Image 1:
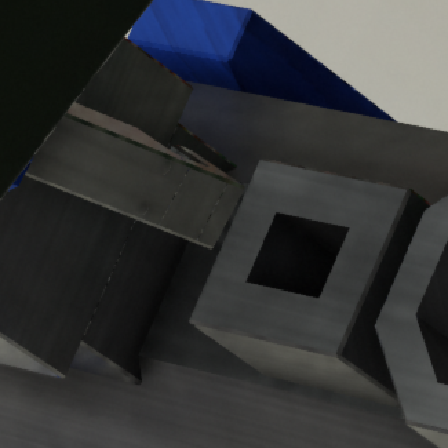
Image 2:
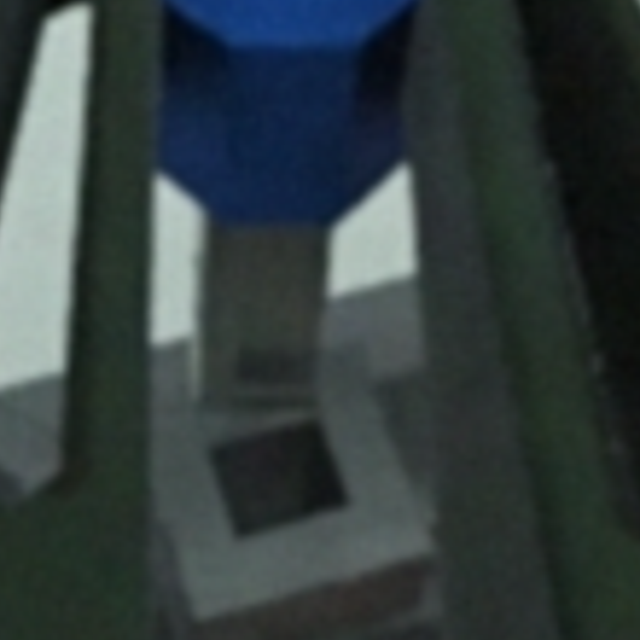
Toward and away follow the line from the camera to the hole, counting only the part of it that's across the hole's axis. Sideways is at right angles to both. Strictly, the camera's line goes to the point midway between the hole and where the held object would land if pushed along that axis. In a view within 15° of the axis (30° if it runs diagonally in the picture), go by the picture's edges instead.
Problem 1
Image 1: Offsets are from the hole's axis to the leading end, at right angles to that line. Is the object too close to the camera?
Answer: Yes.

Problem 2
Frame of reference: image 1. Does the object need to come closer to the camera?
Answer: No.

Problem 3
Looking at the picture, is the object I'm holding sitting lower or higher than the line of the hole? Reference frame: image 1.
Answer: lower

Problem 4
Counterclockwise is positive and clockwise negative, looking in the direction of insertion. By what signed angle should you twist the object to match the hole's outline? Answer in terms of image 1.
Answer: +16°

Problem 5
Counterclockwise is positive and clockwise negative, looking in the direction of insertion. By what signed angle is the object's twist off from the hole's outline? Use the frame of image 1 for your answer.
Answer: -16°

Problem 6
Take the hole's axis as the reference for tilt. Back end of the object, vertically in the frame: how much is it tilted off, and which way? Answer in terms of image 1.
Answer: 10°, down
